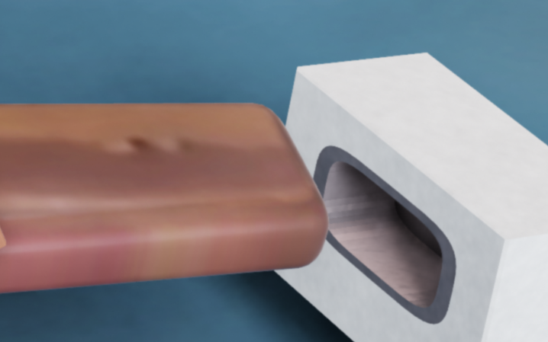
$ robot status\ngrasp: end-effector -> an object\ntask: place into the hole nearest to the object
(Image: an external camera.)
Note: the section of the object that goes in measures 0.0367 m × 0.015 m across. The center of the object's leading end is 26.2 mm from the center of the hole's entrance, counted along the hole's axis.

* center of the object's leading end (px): [300, 183]
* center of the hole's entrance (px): [381, 233]
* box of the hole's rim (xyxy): [322, 161, 441, 306]
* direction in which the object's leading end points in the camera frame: [0.91, -0.05, 0.41]
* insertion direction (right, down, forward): [0.82, -0.12, 0.57]
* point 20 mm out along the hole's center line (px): [291, 246]
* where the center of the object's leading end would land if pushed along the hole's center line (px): [420, 168]
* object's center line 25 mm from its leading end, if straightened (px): [182, 199]
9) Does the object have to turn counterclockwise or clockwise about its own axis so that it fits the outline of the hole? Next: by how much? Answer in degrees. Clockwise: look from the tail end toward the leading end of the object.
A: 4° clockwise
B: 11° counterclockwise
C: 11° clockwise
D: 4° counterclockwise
B
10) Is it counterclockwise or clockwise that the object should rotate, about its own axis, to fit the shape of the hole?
counterclockwise
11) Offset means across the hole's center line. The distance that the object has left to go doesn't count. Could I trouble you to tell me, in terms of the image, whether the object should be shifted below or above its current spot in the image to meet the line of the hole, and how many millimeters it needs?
Below, 11.0 mm
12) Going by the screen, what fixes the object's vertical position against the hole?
Bring it lower
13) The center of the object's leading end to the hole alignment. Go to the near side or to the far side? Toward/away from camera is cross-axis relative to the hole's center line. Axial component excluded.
far side
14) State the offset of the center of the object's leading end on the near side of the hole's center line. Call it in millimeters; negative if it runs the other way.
15.1
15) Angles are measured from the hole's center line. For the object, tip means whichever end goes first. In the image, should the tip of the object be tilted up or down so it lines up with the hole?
up
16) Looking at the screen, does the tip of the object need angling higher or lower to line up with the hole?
Higher
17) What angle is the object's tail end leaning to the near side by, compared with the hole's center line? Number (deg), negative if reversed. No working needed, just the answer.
-10
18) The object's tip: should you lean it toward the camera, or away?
away
